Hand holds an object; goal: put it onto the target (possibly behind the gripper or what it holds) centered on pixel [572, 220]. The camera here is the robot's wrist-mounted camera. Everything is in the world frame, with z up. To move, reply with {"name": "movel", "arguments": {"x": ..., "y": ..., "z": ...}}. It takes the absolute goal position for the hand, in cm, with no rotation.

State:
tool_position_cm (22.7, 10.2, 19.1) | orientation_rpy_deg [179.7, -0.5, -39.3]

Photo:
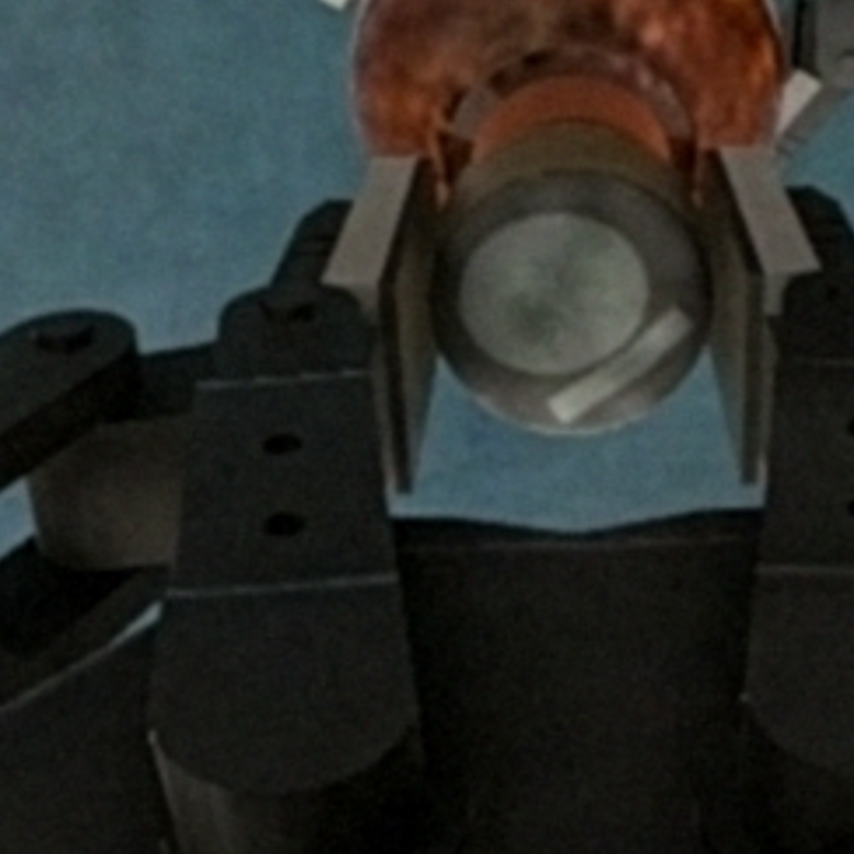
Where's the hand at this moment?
(22.7, 10.2, 19.1)
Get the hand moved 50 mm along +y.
{"name": "movel", "arguments": {"x": 22.7, "y": 15.2, "z": 19.1}}
